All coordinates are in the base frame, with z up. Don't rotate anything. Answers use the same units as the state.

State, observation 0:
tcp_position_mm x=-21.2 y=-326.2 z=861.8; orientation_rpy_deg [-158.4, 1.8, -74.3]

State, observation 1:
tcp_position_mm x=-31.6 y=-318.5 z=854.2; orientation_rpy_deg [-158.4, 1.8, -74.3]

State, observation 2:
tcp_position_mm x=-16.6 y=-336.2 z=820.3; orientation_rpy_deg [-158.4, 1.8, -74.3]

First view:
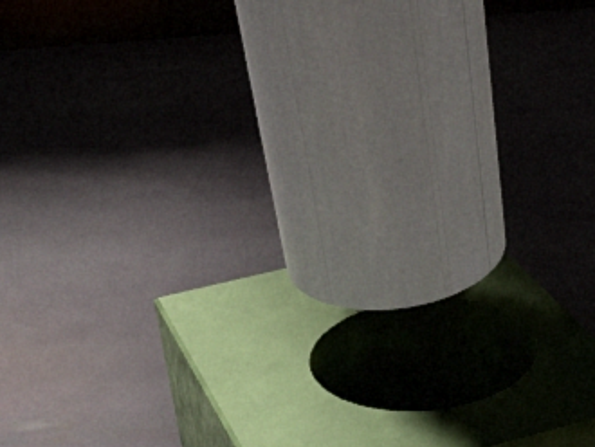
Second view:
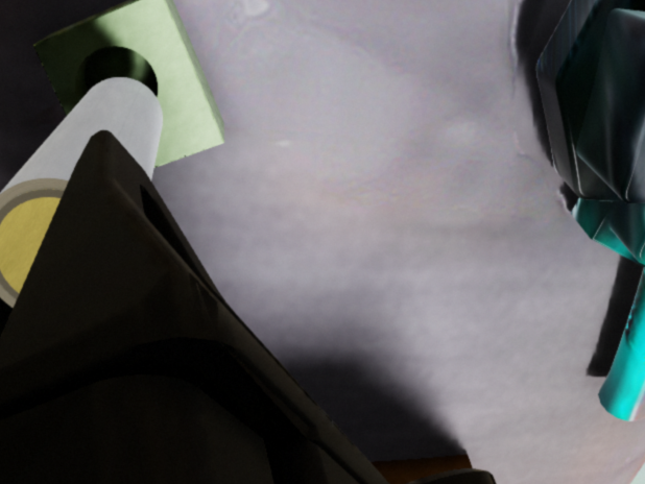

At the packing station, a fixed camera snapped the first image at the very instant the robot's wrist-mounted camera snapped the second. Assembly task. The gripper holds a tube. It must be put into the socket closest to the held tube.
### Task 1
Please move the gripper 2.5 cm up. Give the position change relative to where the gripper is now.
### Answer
x=0.0 y=0.0 z=25.0
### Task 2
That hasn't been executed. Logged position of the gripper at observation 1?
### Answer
x=-31.6 y=-318.5 z=854.2
